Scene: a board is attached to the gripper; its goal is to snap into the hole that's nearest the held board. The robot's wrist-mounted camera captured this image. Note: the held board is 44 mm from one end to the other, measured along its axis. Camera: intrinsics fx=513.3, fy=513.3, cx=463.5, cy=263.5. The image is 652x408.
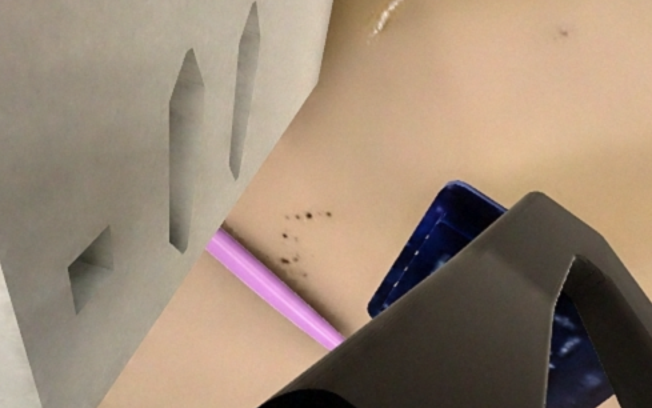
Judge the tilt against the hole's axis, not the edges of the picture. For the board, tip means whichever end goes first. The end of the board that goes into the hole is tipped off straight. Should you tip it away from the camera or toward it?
toward
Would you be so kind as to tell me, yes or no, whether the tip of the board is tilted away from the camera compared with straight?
Yes
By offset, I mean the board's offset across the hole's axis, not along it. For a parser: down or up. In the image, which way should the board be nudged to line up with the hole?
up
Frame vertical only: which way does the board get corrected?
Toward the top
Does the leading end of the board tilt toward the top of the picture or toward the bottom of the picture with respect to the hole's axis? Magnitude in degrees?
15 degrees up
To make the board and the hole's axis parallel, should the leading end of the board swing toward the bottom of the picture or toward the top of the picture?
Down
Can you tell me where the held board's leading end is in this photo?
x=401, y=250
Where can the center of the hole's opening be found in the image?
x=186, y=165
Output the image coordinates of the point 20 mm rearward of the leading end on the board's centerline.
x=504, y=314
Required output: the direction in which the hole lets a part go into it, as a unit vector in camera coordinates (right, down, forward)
[-0.94, -0.29, -0.20]
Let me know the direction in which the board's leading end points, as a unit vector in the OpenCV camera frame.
[-0.84, -0.53, -0.13]
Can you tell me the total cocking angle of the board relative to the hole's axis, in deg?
15
